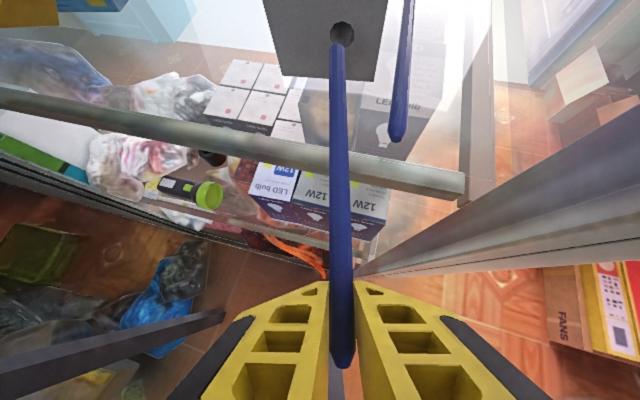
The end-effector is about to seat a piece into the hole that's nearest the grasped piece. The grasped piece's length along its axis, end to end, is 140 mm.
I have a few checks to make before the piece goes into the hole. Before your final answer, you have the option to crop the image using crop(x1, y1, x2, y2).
crop(250, 0, 400, 150)
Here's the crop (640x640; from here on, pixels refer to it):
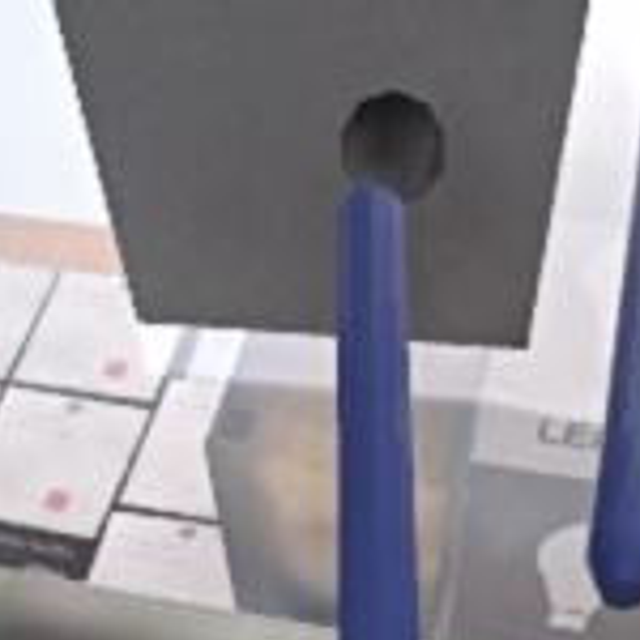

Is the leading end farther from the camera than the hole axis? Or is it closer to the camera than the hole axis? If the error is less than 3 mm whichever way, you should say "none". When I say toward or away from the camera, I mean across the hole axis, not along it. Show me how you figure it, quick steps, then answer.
Leading end at (370, 216), hole at (392, 151)
Gap along the axis ≈ 20.0 mm
Pushed straight in, it lands at (395, 106)
Its miss has a component of 44.2 px closer to the camera
Scale that way ≈ 8.59 px/mm
Offset = 44.2 / 8.59 = 5.1 mm
Final answer: closer

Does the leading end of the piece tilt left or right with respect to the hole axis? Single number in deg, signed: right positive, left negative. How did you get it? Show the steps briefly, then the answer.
Leading end at (370, 216)
30 mm back along its center line: (374, 450)
If it were straight, that would be at (325, 410)
The difference has a component of 58.6 px right
At about 9.26 px/mm, that's 58.6 / 9.26 = 6.3 mm
Its back end leans asin(6.3 / 30) = 12° that way, so its leading end points left
Final answer: -12

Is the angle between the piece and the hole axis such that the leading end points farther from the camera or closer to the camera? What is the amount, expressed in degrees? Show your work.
Leading end at (370, 216)
30 mm back along its center line: (374, 450)
If it were straight, that would be at (325, 410)
The difference has a component of 33.8 px farther from the camera
At about 7.19 px/mm, that's 33.8 / 7.19 = 4.7 mm
Its back end leans asin(4.7 / 30) = 9° that way, so its leading end points closer to the camera
Final answer: 9 degrees closer
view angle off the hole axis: 32 degrees
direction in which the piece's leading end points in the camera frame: [0.00, -0.99, 0.17]
